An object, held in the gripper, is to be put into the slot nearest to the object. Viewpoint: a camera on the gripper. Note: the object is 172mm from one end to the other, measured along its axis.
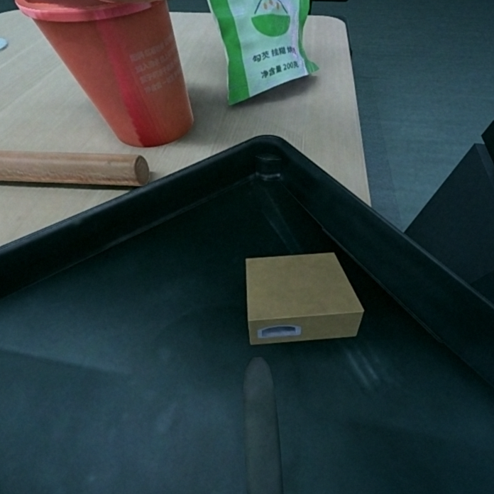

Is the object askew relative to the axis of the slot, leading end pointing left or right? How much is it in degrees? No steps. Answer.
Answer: 0°
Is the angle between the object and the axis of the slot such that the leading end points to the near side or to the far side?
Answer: Far side
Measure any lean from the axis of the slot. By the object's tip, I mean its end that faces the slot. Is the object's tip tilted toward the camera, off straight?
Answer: No.
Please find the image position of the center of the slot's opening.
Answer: (279, 331)
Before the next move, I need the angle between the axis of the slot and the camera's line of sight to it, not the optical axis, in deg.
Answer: 54°
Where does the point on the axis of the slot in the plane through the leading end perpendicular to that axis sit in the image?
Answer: (282, 353)
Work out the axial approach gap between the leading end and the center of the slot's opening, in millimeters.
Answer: 10.4 mm
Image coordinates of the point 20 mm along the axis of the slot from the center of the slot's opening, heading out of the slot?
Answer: (286, 378)
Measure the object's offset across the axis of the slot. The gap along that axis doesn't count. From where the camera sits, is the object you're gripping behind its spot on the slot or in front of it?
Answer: Behind
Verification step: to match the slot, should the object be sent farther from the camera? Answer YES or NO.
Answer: NO
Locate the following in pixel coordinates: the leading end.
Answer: (256, 358)
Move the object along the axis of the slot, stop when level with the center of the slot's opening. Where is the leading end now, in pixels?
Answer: (255, 336)
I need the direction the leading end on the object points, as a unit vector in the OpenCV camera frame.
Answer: [-0.06, -0.43, 0.90]
